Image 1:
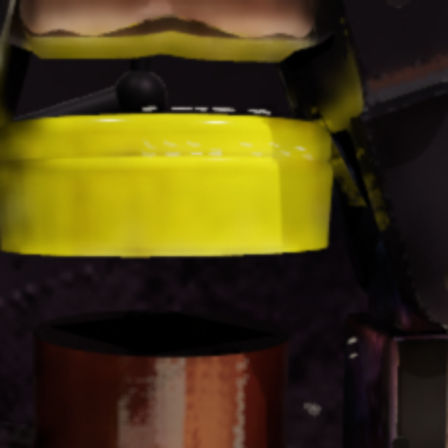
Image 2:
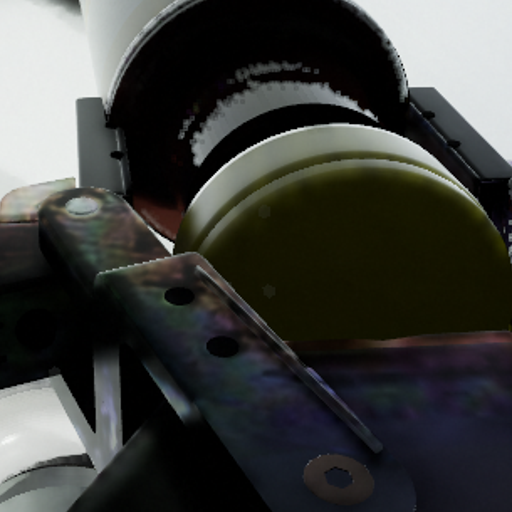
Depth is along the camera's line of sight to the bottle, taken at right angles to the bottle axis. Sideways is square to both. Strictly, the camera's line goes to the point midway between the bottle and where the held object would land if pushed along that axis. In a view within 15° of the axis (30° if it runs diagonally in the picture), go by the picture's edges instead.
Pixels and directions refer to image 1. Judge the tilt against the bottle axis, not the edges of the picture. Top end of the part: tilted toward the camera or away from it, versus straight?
Away
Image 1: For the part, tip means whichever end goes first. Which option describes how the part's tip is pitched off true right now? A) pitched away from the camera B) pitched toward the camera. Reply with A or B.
B
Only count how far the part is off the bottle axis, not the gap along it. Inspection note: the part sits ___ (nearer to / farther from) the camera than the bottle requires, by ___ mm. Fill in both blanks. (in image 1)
Nearer to, 2 mm
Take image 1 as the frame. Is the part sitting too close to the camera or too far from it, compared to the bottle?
Too close
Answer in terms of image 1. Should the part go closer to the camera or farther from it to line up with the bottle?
Farther
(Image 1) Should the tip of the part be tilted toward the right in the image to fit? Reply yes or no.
no
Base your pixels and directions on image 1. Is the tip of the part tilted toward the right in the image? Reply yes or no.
yes
